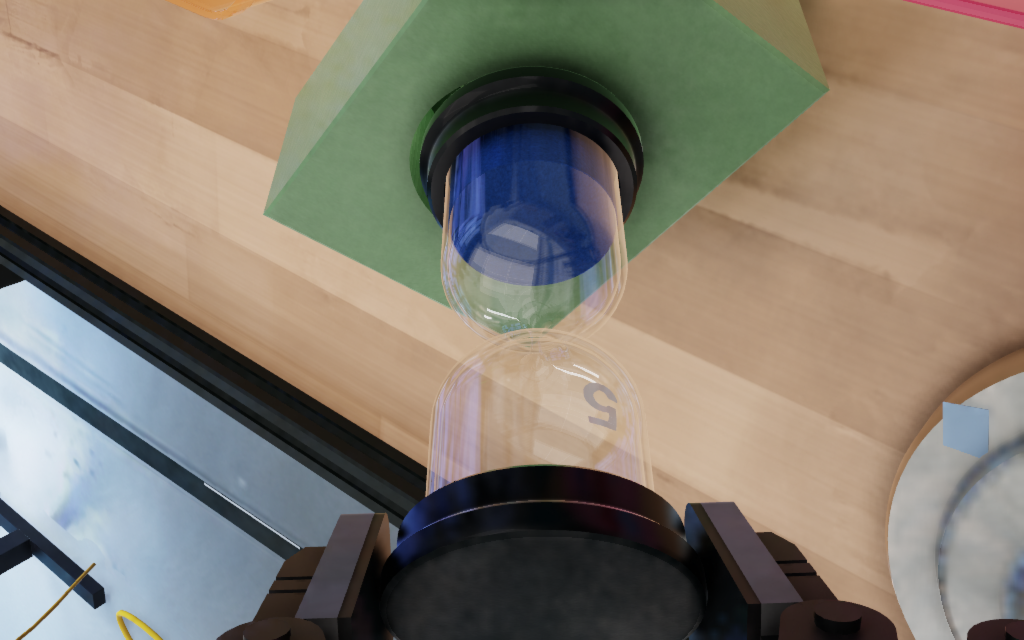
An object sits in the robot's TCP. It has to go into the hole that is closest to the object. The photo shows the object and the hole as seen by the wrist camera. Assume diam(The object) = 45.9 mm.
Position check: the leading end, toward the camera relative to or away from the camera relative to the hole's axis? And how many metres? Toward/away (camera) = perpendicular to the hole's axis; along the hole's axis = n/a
toward, 0.0066 m

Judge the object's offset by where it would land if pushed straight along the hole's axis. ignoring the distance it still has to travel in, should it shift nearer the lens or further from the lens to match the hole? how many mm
further from the lens, 6.6 mm
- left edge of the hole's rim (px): (409, 167)
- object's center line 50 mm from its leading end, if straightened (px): (530, 337)

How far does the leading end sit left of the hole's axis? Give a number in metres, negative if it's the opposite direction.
-0.0023

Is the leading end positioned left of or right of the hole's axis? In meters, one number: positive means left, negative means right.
-0.0023

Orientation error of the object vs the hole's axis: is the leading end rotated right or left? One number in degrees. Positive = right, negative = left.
-1

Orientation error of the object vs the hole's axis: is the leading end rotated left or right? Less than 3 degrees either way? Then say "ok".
ok
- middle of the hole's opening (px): (520, 168)
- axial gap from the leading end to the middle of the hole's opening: 0.0051 m
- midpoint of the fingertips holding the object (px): (539, 580)
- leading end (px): (531, 158)
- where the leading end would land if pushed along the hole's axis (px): (531, 143)
